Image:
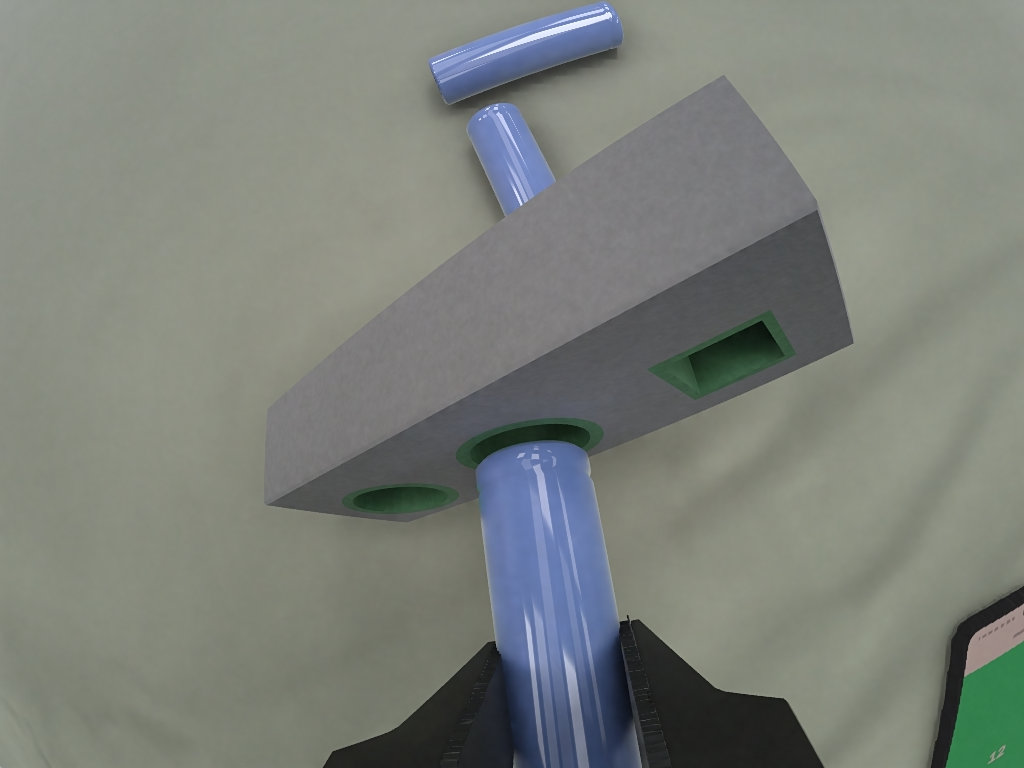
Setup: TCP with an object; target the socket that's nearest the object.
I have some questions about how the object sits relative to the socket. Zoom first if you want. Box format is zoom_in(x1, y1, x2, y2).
zoom_in(310, 158, 920, 768)
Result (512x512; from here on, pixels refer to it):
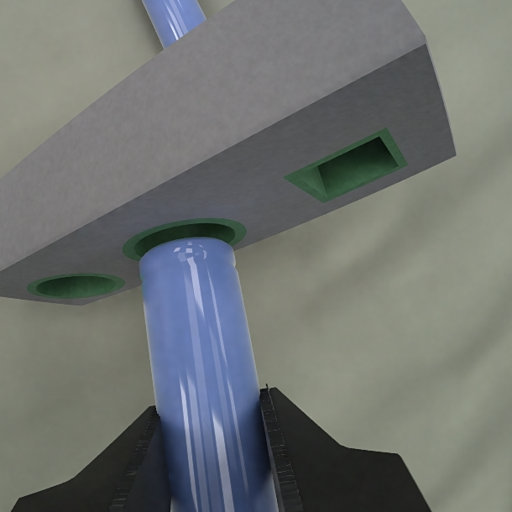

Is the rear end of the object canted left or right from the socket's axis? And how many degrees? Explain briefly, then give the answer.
Leading end at (185, 254)
30 mm back along its center line: (210, 413)
If it were straight, that would be at (211, 413)
The difference has a component of 1.5 px left
At about 5.82 px/mm, that's 1.5 / 5.82 = 0.3 mm
Its rear end leans asin(0.3 / 30) = 1° that way, so its leading end points right
Answer: 1° left

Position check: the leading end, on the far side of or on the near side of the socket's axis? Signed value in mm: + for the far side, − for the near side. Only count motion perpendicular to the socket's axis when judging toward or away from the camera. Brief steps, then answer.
Leading end at (185, 254), socket at (184, 243)
Gap along the axis ≈ 2.9 mm
Pushed straight in, it lands at (183, 239)
Its miss has a component of 4.0 px to the near side
Scale that way ≈ 1.67 px/mm
Offset = 4.0 / 1.67 = 2.4 mm
Answer: -2.4
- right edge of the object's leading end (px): (232, 246)
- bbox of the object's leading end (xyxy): [138, 234, 232, 270]
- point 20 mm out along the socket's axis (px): (201, 344)
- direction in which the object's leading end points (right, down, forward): [-0.13, -0.86, 0.49]
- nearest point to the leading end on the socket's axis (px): (187, 257)
